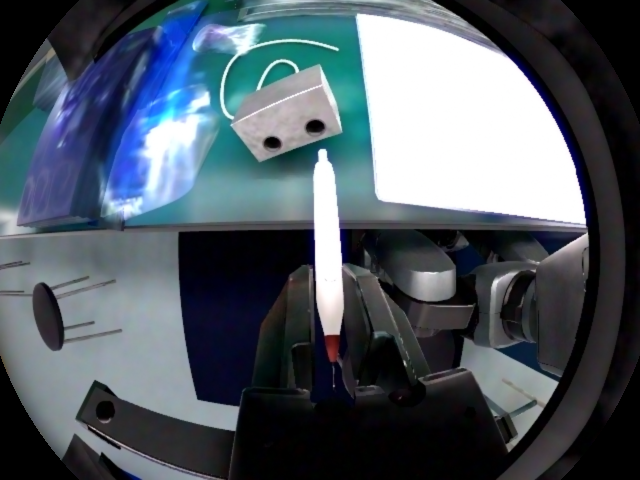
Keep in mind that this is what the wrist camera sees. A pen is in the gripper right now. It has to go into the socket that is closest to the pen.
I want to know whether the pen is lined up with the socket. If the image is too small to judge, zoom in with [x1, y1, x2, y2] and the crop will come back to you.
[250, 110, 360, 220]
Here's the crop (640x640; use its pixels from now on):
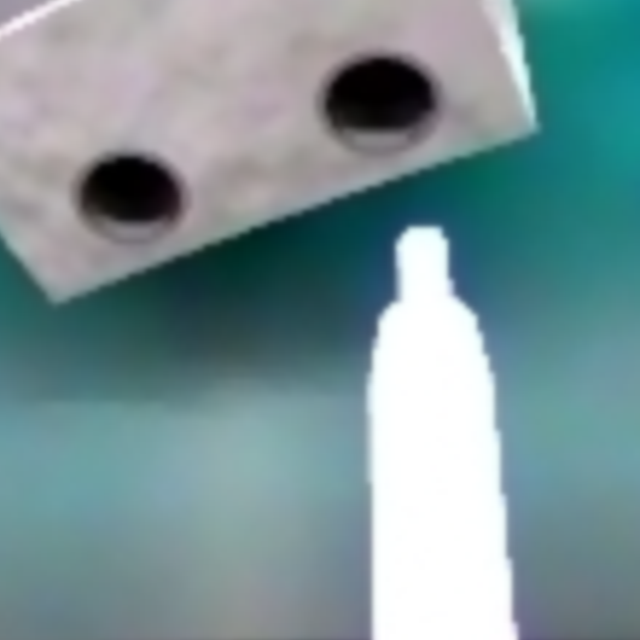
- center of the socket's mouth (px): (380, 103)
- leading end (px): (422, 244)
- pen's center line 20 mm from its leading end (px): (429, 371)
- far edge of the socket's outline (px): (382, 147)
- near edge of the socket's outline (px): (377, 57)
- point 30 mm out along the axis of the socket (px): (384, 246)
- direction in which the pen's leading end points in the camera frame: [-0.03, -0.88, 0.48]
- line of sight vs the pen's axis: 40°
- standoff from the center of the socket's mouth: 29 mm
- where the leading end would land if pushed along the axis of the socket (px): (413, 106)
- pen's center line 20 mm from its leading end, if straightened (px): (429, 366)
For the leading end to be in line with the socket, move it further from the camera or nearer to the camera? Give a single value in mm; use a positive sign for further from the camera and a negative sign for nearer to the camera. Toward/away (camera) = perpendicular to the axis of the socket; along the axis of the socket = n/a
-1
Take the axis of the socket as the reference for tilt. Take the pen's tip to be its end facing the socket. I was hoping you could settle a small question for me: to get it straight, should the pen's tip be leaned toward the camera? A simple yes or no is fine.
No
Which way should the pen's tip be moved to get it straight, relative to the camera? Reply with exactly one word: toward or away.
away
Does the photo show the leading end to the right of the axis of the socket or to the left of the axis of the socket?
right
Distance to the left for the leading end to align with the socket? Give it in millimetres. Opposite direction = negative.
+4
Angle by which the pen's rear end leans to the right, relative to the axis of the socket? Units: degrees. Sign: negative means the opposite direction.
0
